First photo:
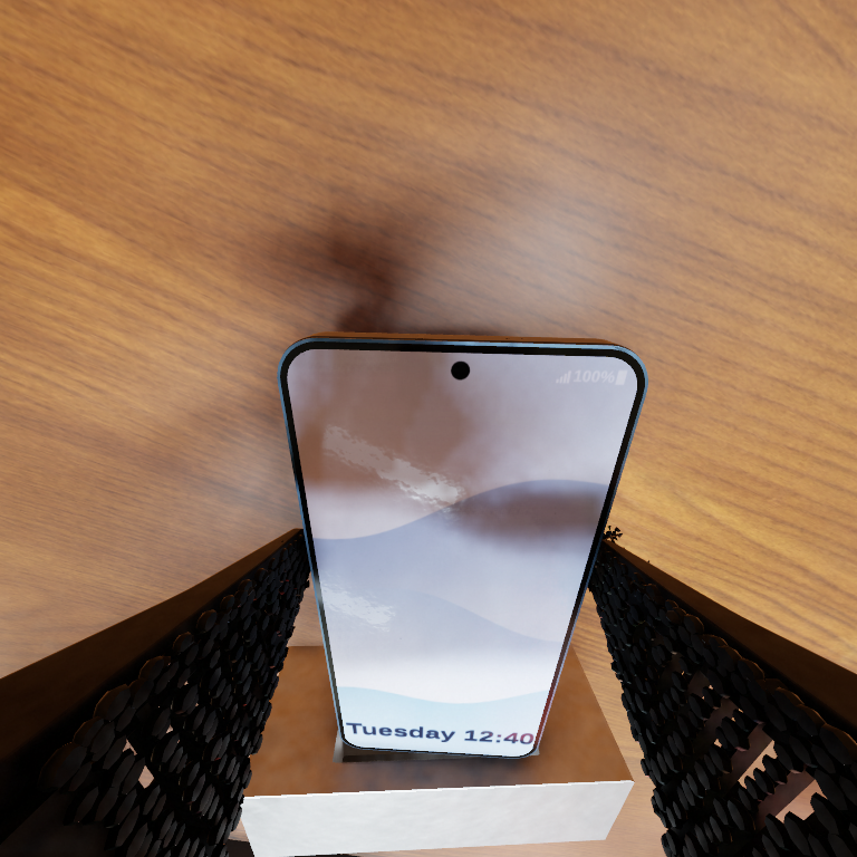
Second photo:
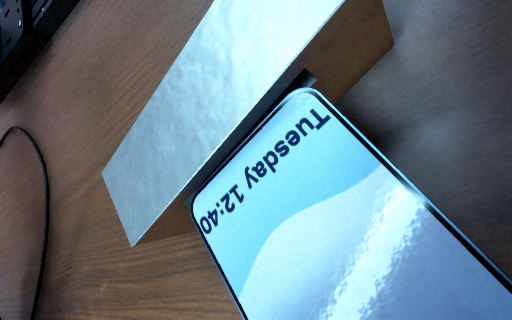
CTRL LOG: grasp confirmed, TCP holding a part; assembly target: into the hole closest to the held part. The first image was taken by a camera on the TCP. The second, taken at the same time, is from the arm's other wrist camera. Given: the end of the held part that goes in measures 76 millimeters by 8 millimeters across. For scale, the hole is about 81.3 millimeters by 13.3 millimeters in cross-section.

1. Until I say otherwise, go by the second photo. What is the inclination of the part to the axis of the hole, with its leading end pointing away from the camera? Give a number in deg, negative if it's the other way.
2

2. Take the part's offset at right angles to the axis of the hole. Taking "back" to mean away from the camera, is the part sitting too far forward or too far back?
too far forward

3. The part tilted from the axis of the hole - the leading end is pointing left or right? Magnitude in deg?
0°

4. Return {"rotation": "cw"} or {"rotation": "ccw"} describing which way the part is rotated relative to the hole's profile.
{"rotation": "cw"}
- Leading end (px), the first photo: (437, 741)
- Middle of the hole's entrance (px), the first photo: (436, 737)
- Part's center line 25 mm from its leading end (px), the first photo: (439, 706)
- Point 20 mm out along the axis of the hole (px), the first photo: (439, 707)
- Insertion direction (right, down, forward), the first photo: [-0.04, 0.93, 0.37]
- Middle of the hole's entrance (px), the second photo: (244, 147)
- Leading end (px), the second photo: (242, 148)
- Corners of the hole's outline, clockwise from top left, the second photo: (304, 67), (318, 78), (202, 202), (181, 205)
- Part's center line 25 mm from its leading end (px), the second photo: (275, 194)
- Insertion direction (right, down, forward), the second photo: [-0.54, -0.74, 0.40]
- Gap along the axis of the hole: 0.7 mm
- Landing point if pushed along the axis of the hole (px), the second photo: (242, 146)
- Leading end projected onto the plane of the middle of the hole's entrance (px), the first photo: (437, 742)
